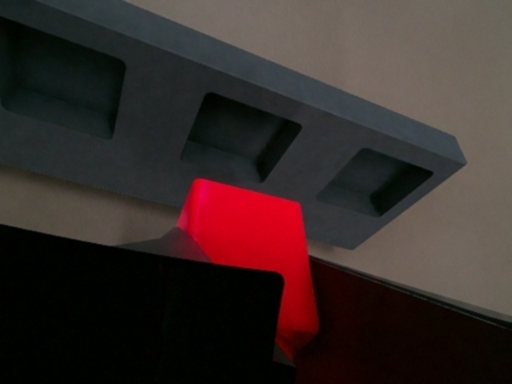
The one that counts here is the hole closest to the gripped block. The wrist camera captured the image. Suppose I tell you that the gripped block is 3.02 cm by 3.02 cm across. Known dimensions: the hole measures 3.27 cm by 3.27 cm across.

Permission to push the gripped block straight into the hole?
Not yet. Tilt the gripped block's tail end 6 degrees further from the camera, pivoting on its leading end. Turn it 2 degrees clockwise, as seen from its tail end. Shift the gripped block 1.8 mm nearer to the camera. Then guide it straight in.
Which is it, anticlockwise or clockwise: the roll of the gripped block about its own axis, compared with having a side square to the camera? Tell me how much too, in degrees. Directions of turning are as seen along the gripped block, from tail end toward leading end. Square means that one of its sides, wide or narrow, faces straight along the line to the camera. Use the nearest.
clockwise, 19 degrees
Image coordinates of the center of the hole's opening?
(238, 143)
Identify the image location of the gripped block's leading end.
(232, 224)
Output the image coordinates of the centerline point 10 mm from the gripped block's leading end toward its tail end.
(232, 253)
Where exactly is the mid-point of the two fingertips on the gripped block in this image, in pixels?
(227, 251)
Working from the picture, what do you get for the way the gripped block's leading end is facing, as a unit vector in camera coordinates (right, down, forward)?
[-0.04, -0.72, 0.69]
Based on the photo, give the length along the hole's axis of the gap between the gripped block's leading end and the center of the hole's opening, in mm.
31.3 mm
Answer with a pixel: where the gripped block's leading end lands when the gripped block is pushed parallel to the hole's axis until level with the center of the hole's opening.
(236, 147)
